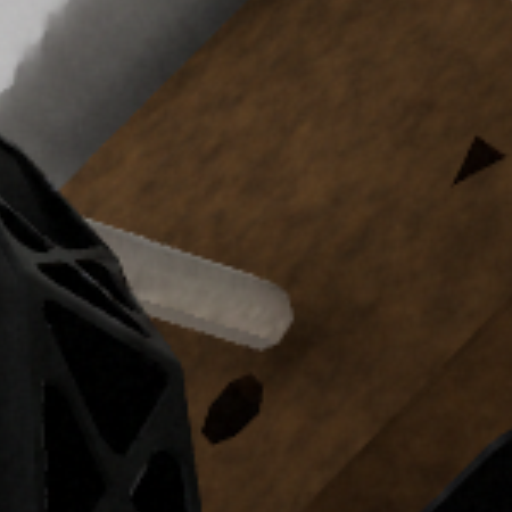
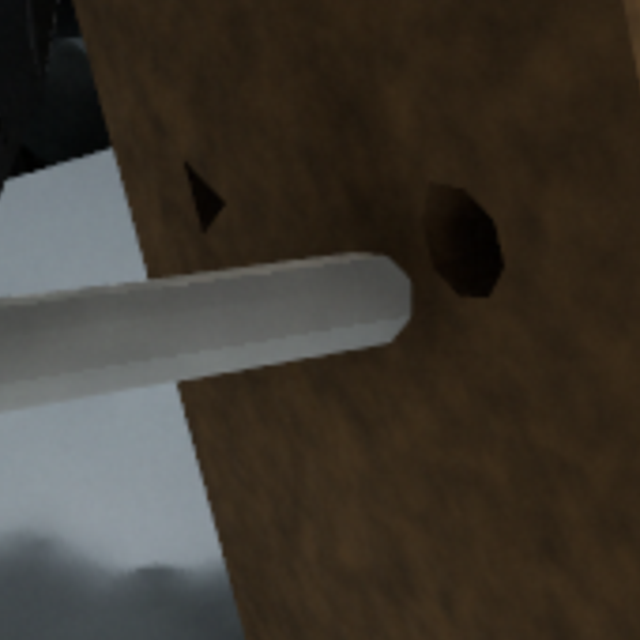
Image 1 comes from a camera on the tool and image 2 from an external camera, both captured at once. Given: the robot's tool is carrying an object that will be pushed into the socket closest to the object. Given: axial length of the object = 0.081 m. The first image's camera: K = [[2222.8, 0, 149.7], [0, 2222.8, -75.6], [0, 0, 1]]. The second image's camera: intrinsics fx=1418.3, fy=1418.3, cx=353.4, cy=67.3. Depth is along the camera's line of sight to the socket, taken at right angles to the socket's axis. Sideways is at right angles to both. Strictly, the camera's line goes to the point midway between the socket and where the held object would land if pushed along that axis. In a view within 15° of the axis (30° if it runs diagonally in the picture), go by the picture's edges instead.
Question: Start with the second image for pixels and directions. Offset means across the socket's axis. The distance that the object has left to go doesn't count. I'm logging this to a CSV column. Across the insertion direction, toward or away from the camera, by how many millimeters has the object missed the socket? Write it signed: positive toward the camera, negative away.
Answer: -10.2

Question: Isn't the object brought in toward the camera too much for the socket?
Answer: No

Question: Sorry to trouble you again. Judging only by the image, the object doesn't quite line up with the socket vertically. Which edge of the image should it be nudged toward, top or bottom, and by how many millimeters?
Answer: Top, 1.1 mm

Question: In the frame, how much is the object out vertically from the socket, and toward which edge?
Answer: 1.1 mm, toward the bottom edge

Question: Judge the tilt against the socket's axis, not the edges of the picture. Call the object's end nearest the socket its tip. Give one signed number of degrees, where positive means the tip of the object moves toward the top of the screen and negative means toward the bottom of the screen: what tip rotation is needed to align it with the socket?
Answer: 10

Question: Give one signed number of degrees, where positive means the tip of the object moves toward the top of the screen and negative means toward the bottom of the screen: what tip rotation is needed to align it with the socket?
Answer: 10

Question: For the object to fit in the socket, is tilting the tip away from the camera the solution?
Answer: No

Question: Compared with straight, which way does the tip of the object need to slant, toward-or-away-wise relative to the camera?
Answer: Toward the camera
